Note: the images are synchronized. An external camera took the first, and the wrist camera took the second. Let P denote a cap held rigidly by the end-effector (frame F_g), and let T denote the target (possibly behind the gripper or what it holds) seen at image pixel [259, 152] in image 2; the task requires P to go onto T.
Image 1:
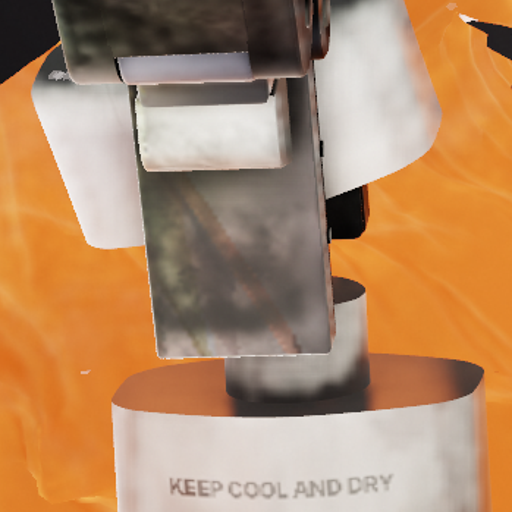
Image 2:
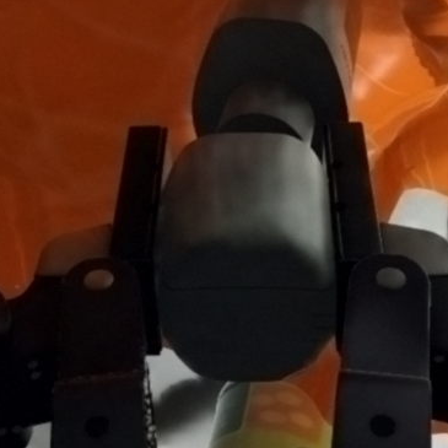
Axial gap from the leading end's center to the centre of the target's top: 14.6 mm

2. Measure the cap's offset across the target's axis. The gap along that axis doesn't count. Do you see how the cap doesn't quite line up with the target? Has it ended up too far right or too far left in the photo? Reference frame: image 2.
It's ended up too far right.

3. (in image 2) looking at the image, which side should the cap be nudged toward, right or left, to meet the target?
left
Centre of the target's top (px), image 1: (293, 292)
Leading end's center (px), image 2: (247, 213)
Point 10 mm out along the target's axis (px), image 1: (288, 212)
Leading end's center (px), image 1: (264, 176)
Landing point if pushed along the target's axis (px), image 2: (260, 163)

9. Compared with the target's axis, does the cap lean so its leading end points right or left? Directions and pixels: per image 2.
Left

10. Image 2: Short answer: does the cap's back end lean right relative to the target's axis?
Yes

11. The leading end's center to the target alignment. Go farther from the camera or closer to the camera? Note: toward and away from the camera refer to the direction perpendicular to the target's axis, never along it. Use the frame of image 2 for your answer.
Closer

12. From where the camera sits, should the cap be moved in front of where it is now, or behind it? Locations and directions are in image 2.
in front
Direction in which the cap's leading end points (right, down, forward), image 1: [0.30, 0.89, 0.35]

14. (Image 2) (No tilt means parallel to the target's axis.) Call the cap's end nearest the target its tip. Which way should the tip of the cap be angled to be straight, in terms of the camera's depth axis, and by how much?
Away from the camera, 12°
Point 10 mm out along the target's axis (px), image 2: (250, 185)
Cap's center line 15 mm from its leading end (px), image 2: (248, 287)
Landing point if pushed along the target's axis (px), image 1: (271, 293)
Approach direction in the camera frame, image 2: [0.20, -0.51, 0.84]

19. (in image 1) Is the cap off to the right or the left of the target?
It's off to the left.
